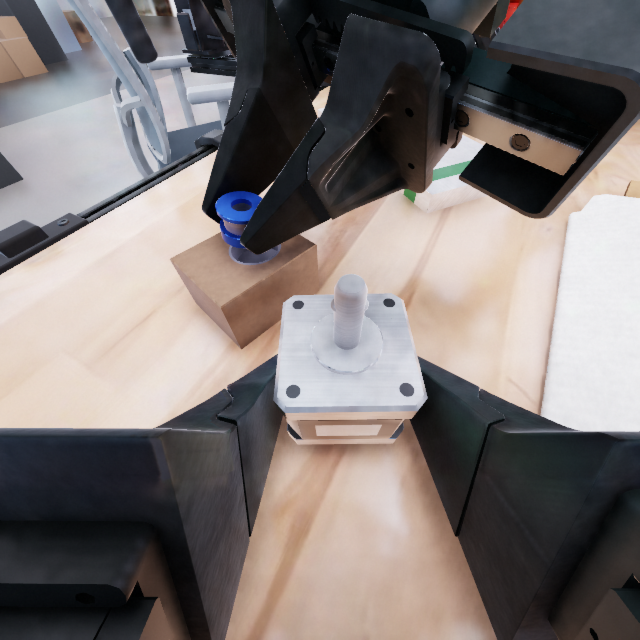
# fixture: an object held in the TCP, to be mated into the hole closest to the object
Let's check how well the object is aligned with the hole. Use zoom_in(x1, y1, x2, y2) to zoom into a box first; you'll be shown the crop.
zoom_in(180, 170, 300, 290)
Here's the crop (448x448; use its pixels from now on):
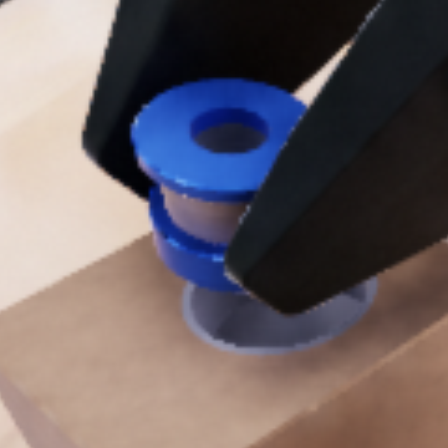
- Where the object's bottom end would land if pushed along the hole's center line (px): (259, 293)
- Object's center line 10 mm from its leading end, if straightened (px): (220, 160)
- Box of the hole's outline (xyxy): [190, 235, 369, 348]
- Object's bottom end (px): (243, 237)
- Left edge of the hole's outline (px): (190, 309)
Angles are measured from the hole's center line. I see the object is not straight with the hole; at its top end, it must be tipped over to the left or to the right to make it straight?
It must be tipped to the left.
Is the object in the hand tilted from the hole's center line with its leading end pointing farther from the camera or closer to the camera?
Farther
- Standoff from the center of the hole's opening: 8.2 mm
